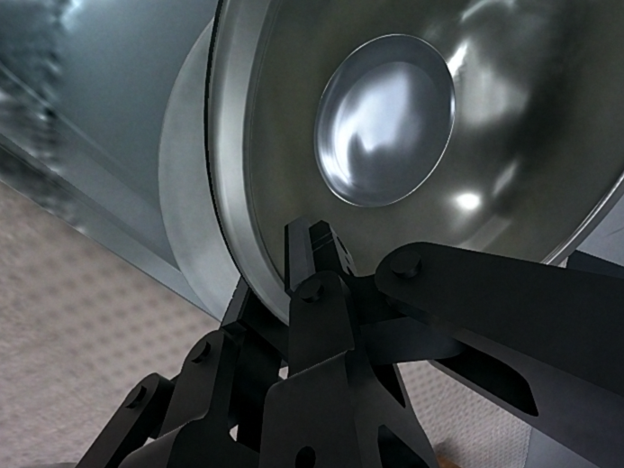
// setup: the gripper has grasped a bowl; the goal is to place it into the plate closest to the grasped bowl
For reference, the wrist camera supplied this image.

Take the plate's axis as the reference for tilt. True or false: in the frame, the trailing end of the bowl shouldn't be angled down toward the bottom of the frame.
True
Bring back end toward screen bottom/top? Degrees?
Toward screen top, 8°
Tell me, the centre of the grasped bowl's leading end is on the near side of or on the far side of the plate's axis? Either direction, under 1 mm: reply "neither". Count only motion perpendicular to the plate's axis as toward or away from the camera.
Near side
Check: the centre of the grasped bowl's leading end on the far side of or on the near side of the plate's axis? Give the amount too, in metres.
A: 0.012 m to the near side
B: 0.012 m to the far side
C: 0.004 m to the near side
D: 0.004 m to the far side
A
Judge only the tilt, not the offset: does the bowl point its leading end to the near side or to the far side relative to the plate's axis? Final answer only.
Near side
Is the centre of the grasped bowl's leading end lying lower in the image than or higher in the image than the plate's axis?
Higher
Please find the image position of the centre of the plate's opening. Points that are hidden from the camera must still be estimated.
(376, 209)
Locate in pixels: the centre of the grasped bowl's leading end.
(386, 133)
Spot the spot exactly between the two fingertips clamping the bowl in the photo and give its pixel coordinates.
(294, 260)
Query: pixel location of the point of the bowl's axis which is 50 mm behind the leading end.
(480, 168)
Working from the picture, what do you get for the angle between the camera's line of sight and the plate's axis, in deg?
32°
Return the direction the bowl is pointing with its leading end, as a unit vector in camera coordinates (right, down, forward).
[-0.32, -0.54, 0.78]
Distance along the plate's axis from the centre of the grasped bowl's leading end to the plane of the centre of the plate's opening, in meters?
0.006 m
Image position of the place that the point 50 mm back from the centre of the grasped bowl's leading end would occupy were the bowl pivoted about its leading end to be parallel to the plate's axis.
(484, 138)
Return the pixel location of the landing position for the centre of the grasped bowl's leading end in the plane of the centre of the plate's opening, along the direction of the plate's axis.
(379, 132)
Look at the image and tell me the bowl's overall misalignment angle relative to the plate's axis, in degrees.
9°
